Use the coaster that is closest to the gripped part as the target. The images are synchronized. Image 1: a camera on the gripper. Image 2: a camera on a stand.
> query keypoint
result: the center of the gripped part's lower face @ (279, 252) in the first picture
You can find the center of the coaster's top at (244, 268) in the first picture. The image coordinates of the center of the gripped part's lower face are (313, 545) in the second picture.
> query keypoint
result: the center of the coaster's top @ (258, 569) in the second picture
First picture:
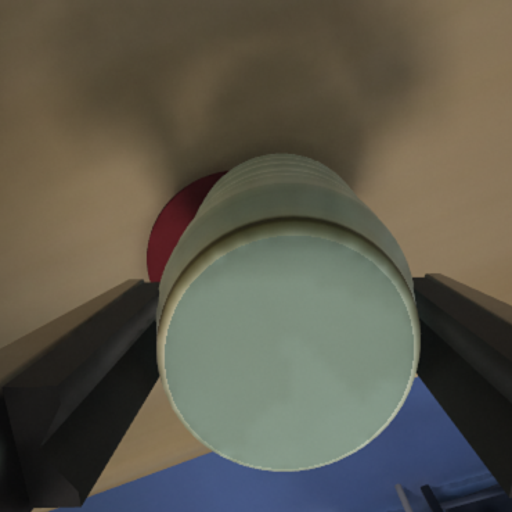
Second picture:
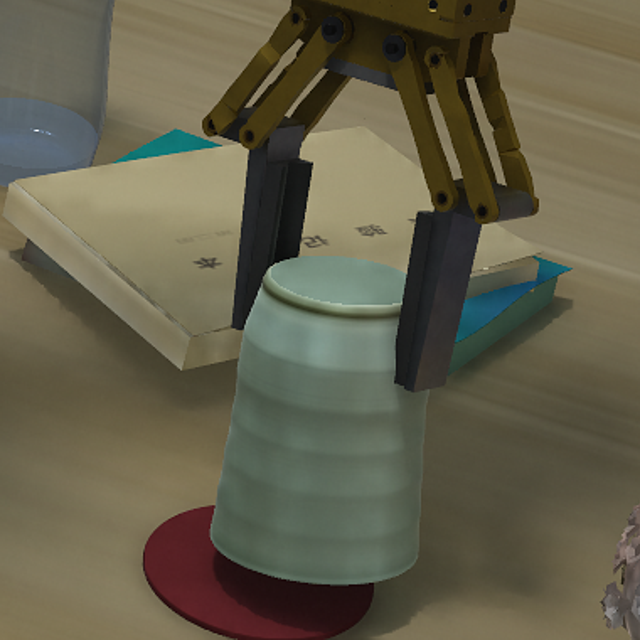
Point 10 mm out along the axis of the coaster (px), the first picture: (246, 276)
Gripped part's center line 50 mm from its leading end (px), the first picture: (284, 284)
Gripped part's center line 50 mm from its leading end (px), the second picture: (329, 426)
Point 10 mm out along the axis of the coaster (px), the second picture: (262, 548)
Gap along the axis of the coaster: 14.2 mm
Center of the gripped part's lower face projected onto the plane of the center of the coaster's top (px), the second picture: (308, 575)
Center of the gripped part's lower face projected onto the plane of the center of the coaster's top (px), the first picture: (275, 242)
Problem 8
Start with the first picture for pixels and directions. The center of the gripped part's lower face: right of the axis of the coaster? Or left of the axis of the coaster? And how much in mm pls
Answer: Right, 18.3 mm
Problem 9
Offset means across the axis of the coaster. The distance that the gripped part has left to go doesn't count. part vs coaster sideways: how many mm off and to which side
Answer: 18.3 mm, right
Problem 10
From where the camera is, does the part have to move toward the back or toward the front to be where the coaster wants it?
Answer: back
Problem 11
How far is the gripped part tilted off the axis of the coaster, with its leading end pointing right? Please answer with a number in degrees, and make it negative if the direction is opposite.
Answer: 5
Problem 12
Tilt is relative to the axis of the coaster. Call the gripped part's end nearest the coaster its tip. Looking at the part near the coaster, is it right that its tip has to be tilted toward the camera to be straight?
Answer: Yes
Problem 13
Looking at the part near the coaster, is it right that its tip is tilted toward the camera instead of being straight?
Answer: No
